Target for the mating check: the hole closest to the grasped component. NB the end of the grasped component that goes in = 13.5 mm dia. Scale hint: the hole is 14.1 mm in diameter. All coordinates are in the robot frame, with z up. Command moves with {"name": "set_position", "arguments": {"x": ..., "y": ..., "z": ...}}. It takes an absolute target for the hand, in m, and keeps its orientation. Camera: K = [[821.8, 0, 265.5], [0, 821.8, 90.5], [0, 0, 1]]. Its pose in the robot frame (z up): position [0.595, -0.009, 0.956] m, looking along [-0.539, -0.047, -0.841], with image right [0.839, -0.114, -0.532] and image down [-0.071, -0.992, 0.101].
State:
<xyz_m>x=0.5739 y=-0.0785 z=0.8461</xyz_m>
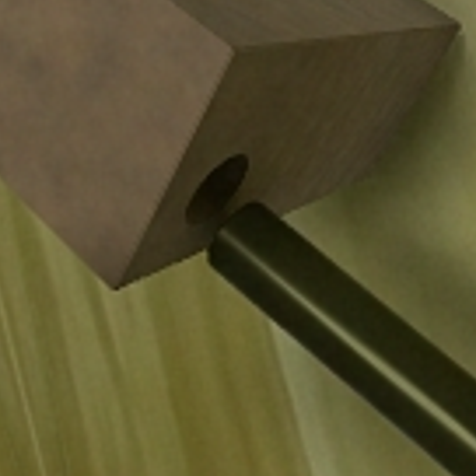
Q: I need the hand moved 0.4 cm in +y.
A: {"name": "set_position", "arguments": {"x": 0.5739, "y": -0.0745, "z": 0.8461}}
